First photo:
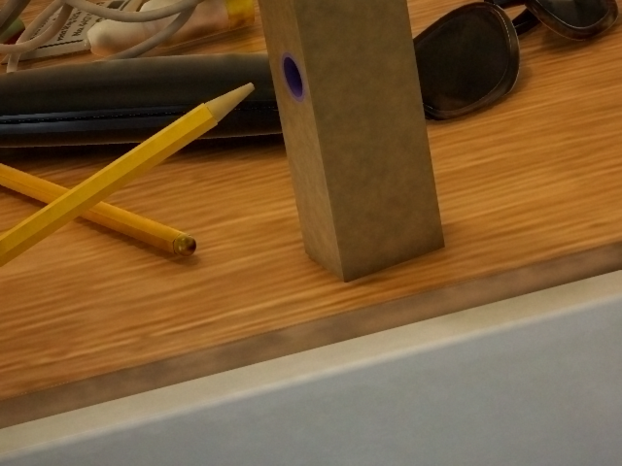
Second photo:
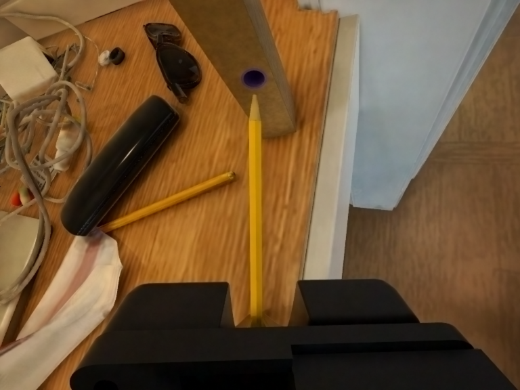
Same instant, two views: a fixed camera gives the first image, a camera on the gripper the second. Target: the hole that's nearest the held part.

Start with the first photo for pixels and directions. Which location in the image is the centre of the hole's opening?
x=293, y=77
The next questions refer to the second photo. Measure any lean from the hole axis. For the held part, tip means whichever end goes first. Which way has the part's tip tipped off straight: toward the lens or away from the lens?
Toward the lens, by 22°.
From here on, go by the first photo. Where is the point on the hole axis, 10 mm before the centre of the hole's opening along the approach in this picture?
x=262, y=87
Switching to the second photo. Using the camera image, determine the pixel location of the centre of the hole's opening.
x=254, y=79
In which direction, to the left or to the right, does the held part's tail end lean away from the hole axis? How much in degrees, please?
left, 1°
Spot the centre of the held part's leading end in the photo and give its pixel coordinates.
x=254, y=95
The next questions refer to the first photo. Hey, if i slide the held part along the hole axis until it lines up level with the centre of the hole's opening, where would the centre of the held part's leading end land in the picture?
x=293, y=72
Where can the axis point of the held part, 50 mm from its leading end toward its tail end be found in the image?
x=106, y=181
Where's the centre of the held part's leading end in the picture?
x=253, y=85
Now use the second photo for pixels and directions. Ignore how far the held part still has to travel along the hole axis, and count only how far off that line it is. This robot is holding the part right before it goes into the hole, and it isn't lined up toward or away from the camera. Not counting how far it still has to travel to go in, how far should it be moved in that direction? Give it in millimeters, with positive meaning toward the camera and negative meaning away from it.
-1.8 mm
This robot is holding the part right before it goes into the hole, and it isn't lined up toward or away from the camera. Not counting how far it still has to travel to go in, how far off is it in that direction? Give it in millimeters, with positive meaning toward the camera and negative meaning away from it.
+1.8 mm
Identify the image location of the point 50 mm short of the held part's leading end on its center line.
x=255, y=185
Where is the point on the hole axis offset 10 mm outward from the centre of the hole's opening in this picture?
x=254, y=93
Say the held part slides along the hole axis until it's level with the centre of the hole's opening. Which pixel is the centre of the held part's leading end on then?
x=254, y=76
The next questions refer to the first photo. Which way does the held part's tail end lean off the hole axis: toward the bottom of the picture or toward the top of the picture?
down
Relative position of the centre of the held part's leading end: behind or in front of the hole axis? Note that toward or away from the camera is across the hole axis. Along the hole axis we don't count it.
in front
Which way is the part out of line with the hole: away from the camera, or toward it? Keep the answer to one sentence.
It is out of line toward the camera.
